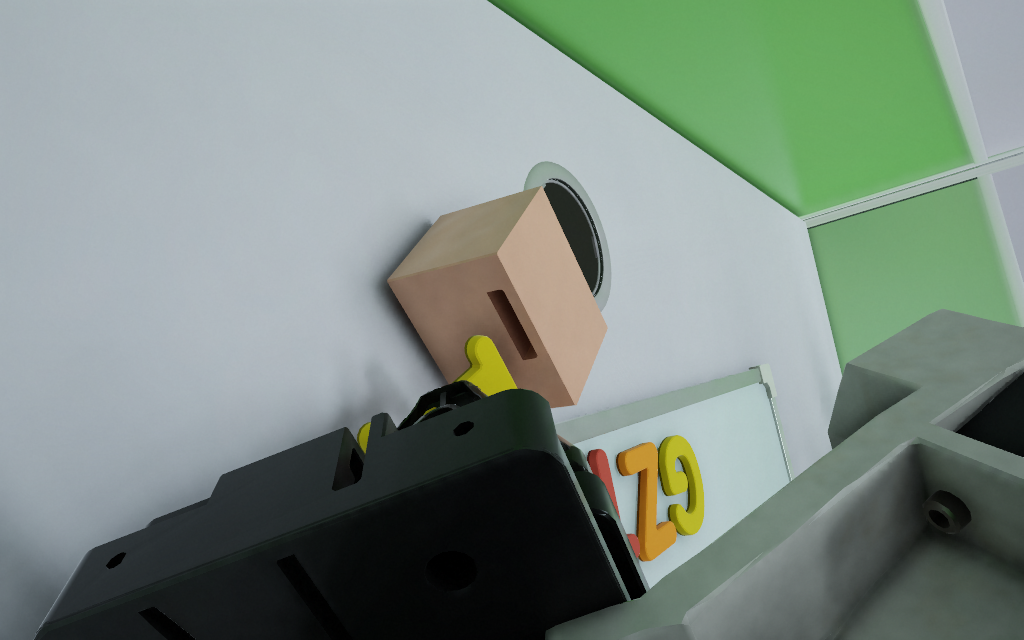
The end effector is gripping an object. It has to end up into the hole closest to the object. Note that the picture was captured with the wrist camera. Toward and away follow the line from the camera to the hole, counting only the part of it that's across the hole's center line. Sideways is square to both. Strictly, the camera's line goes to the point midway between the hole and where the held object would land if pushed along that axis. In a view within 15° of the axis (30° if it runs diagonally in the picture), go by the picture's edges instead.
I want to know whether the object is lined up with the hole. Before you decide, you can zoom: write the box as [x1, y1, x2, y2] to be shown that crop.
[400, 180, 600, 380]
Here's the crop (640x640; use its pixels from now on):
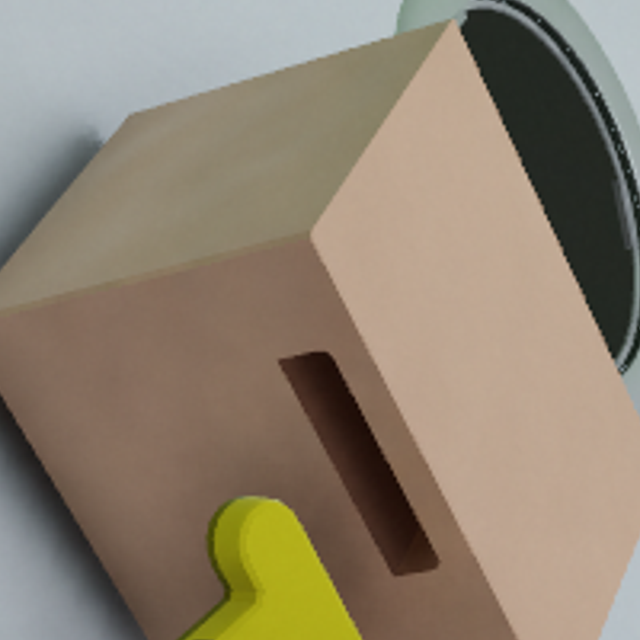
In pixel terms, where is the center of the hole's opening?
(361, 466)
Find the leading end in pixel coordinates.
(328, 593)
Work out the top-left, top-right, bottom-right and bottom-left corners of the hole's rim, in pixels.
(276, 359), (328, 348), (444, 568), (393, 577)
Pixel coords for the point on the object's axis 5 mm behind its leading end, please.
(289, 629)
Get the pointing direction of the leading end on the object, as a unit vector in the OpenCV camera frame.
[0.63, -0.56, 0.54]
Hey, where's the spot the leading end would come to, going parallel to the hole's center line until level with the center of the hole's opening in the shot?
(386, 487)
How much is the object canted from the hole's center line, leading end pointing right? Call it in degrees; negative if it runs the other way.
15.9
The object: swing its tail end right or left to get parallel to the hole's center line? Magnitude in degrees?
Right, 15.9°
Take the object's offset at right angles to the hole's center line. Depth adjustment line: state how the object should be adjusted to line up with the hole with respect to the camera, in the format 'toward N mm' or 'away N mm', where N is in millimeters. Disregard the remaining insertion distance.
toward 1 mm
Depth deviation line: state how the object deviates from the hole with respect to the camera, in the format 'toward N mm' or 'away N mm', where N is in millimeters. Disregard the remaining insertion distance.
away 1 mm
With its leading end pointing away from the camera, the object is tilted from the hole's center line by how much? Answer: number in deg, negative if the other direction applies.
-13.4
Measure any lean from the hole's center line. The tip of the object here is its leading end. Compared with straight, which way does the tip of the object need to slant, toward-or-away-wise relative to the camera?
Away from the camera
